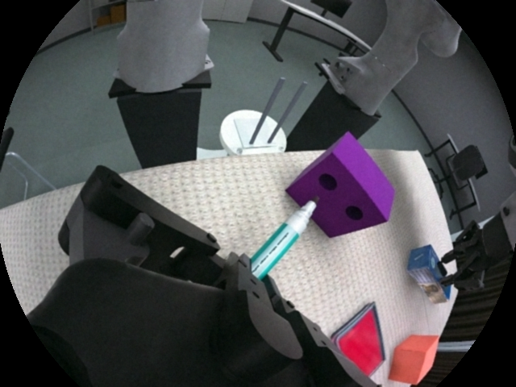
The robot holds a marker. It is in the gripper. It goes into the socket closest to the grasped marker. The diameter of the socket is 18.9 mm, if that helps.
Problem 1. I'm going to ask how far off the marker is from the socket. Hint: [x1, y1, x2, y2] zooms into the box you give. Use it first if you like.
[260, 140, 380, 260]
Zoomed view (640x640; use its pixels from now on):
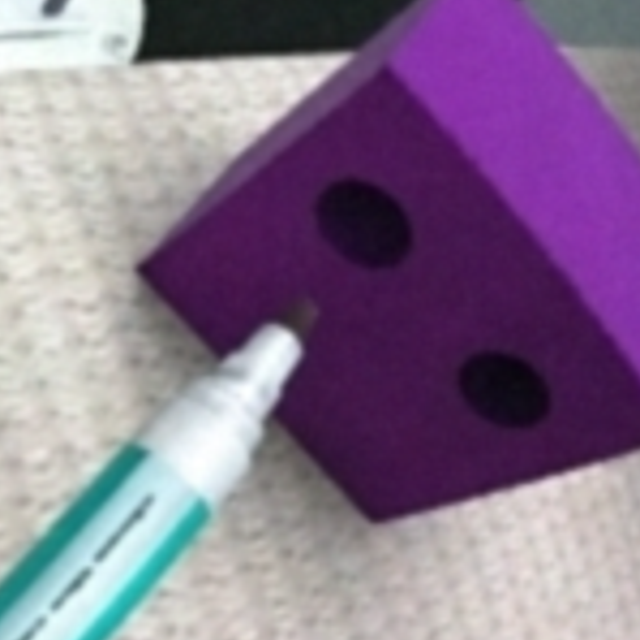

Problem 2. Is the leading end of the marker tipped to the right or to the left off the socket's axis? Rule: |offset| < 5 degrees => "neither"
neither

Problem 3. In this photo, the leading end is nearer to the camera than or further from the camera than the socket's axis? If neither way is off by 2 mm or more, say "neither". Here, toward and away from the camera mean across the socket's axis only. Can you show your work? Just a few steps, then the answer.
Leading end at [310, 304], socket at [363, 225]
Gap along the axis ≈ 26.2 mm
Pushed straight in, it lands at [376, 208]
Its miss has a component of 21.2 px nearer to the camera
Scale that way ≈ 4.23 px/mm
Offset = 21.2 / 4.23 = 5.0 mm
So: nearer

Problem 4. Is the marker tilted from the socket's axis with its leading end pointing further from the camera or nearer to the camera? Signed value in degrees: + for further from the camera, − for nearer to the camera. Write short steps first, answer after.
If it were straight, the marker would be seen about 49° from end-on
It's seen about 61° from end-on
Its tail end leans 61 - 49 = 12° further from the camera, so its leading end points nearer to the camera
So: -12
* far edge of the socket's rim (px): [342, 256]
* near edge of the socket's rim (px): [385, 191]
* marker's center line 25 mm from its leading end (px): [214, 424]
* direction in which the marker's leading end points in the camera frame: [0.68, -0.67, 0.30]
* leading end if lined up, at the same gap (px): [297, 320]
